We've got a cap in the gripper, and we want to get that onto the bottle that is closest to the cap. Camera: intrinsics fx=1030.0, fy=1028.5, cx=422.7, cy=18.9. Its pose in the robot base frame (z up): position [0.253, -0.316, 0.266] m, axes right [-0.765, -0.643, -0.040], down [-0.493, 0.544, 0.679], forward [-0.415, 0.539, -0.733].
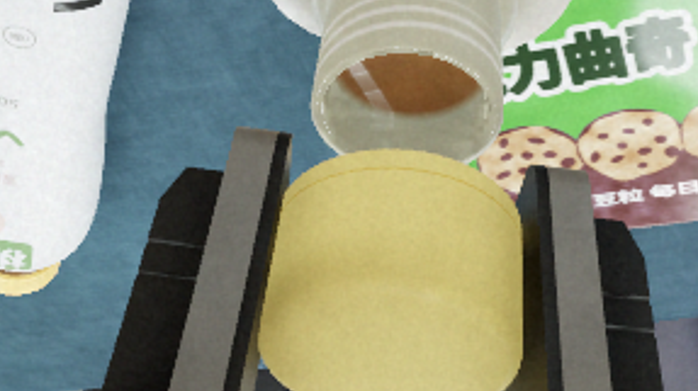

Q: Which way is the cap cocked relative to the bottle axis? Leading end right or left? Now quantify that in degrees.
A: 0°

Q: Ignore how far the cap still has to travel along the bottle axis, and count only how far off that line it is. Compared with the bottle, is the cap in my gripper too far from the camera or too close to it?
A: It's too far from the camera.

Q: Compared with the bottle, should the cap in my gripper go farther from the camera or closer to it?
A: It should go closer to the camera.

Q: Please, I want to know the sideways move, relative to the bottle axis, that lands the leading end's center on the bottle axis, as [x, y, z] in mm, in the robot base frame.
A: [3.0, -3.9, 0.0]

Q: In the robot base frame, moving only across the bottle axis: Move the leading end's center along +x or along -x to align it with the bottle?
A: +x

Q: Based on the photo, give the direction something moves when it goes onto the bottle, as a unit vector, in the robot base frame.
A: [0.00, 0.00, -1.00]

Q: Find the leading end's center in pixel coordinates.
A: [399, 226]

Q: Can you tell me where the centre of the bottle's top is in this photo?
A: [406, 115]

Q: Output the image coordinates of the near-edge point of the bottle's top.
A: [411, 45]

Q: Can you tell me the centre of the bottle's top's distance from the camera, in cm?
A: 13.8 cm

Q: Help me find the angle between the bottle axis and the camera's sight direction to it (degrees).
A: 48

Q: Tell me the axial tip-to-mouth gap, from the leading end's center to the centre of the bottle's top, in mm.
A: 14

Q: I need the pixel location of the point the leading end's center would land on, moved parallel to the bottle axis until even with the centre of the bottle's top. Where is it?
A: [405, 139]

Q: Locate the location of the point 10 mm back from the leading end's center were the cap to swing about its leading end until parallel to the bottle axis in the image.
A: [394, 295]
